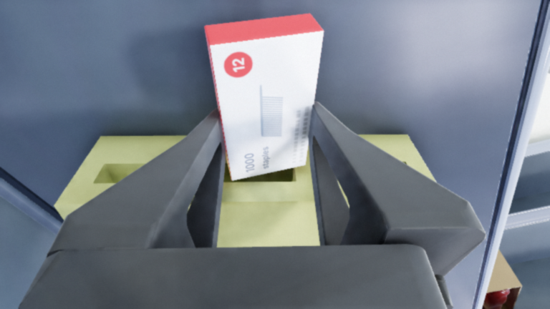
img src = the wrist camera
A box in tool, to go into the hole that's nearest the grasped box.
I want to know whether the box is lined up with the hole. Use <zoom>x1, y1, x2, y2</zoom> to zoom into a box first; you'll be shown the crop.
<zoom>150, 0, 410, 260</zoom>
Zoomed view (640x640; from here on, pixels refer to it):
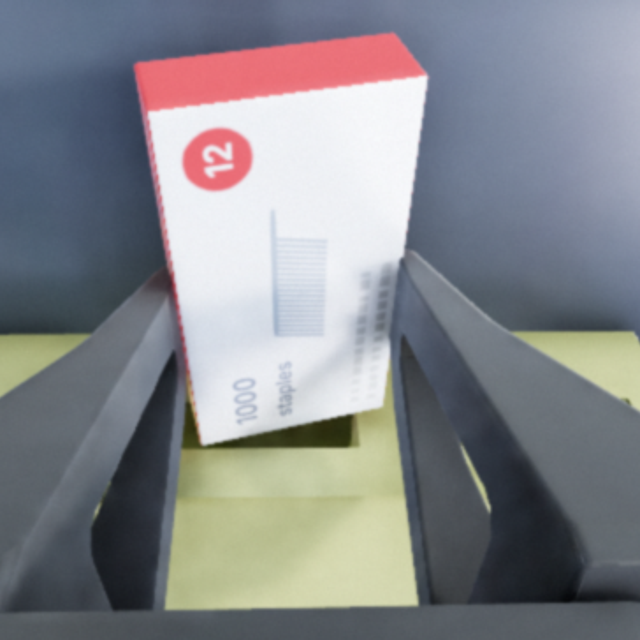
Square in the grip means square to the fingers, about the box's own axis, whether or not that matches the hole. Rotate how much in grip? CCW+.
-14°
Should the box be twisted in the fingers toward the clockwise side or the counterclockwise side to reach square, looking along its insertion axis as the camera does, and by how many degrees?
the clockwise side, 14 degrees
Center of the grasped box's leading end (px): (285, 402)
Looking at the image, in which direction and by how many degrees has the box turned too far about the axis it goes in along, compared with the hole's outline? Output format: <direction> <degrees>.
counterclockwise 14
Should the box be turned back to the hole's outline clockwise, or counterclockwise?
clockwise
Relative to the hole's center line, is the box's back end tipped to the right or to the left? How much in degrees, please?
1 degree left
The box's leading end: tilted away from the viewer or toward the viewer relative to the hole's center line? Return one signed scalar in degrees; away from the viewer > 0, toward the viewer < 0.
8
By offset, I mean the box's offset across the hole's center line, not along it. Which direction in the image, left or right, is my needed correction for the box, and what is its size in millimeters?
Left, 4.3 mm
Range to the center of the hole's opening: 14.8 cm
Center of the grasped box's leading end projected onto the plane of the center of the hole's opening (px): (285, 415)
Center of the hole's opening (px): (264, 423)
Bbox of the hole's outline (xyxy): [166, 400, 360, 449]
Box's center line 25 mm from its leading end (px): (284, 309)
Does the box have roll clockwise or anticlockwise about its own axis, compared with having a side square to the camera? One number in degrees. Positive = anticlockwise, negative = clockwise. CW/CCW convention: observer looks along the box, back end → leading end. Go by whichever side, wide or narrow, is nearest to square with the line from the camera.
14
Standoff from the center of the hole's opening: 3.6 mm
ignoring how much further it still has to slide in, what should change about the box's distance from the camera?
make it closer
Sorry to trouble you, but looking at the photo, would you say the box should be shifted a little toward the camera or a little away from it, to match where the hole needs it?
toward
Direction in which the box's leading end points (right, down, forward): [-0.01, 0.66, 0.75]
